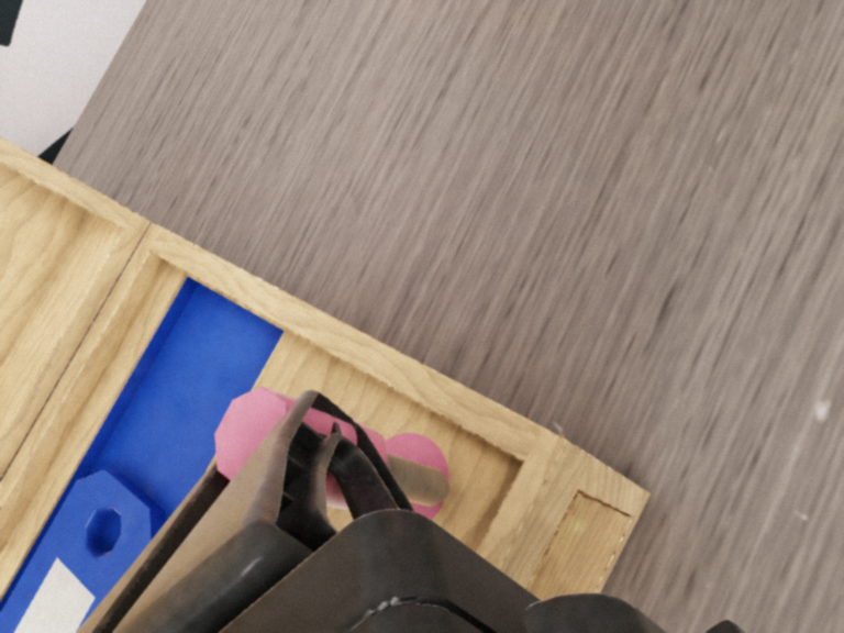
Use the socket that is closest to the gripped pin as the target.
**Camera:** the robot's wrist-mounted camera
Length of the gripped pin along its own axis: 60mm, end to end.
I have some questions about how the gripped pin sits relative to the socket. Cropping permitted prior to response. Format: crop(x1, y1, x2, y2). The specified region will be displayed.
crop(350, 390, 550, 590)
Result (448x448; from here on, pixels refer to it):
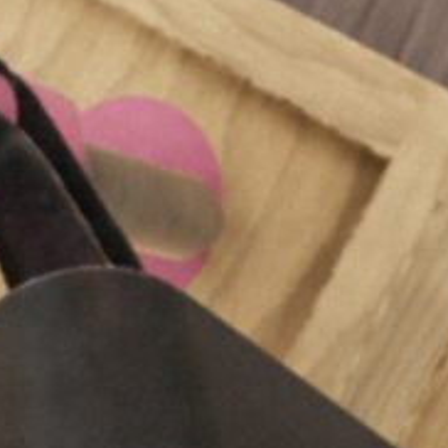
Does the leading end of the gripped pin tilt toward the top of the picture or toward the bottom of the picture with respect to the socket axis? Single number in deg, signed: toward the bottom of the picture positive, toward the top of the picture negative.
-1
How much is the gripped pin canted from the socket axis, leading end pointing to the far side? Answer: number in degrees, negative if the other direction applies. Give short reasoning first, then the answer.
If it were straight, the gripped pin would be seen about 27° from end-on
It's seen about 31° from end-on
Its back end leans 31 - 27 = 4° to the far side, so its leading end points to the near side
So: -4
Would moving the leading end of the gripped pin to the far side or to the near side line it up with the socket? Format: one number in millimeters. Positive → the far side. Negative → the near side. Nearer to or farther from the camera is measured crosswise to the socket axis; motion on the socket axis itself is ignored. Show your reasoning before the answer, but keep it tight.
Leading end at [202, 222], socket at [123, 204]
Gap along the axis ≈ 1.4 mm
Pushed straight in, it lands at [208, 224]
Its miss has a component of 87.4 px to the near side
Scale that way ≈ 8.94 px/mm
Offset = 87.4 / 8.94 = 9.8 mm
So: 9.8
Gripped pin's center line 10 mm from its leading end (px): [148, 207]
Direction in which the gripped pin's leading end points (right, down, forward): [0.51, 0.31, 0.80]
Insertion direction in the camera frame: [0.45, 0.32, 0.83]
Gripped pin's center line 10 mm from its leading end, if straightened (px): [155, 207]
